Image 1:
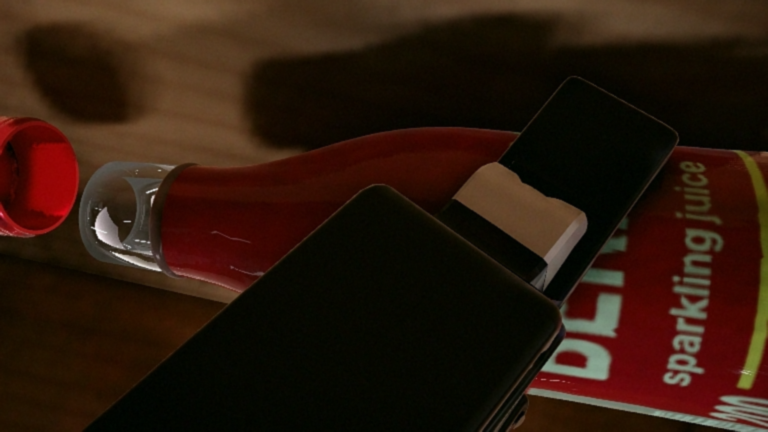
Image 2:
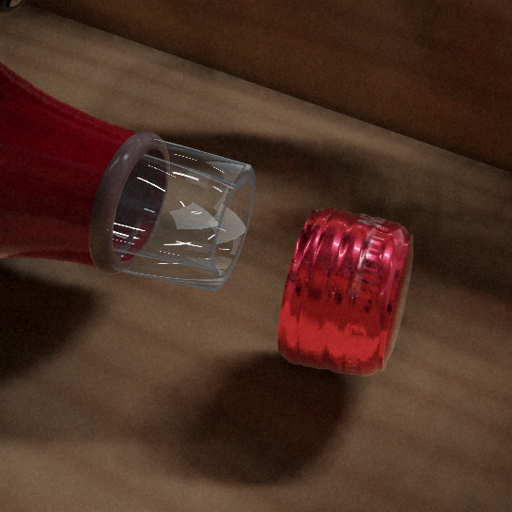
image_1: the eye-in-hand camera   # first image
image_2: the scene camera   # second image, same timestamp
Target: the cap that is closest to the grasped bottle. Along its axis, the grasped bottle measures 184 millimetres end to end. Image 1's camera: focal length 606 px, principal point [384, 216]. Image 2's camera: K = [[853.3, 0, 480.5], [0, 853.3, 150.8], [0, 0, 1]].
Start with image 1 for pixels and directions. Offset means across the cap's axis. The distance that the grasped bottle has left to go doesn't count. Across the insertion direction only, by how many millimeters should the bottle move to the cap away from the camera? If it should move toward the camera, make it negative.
-6.3 mm
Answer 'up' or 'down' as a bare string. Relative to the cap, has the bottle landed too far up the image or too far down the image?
down
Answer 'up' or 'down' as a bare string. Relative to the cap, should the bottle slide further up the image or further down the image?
up
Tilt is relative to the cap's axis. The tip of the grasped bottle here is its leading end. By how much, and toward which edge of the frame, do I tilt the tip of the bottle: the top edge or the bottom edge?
2° toward the bottom edge
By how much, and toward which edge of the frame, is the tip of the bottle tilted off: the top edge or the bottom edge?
2° toward the top edge
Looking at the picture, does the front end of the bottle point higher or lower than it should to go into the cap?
higher
